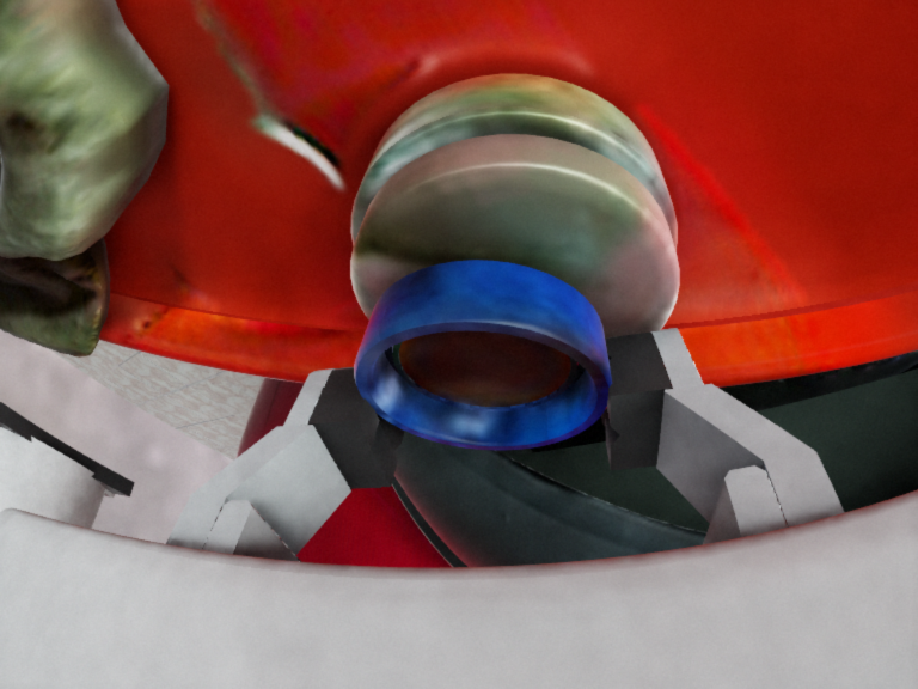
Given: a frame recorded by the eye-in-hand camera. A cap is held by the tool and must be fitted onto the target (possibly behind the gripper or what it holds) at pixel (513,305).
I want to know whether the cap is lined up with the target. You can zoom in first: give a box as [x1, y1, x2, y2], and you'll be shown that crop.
[200, 20, 750, 570]
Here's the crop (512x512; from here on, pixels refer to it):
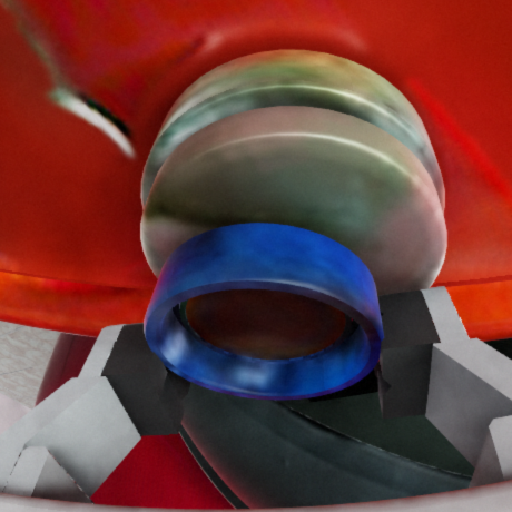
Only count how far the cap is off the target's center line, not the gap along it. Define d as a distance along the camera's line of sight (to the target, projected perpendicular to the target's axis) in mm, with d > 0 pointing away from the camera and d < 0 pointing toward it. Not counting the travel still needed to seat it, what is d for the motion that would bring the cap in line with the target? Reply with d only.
-7.6
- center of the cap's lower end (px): (267, 296)
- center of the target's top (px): (292, 265)
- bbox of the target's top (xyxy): [139, 134, 447, 342]
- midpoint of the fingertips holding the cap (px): (273, 329)
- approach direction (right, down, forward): [0.11, -0.82, 0.57]
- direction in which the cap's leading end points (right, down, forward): [0.10, -0.81, 0.57]
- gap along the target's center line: 1.5 mm
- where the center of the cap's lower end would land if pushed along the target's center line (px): (267, 290)
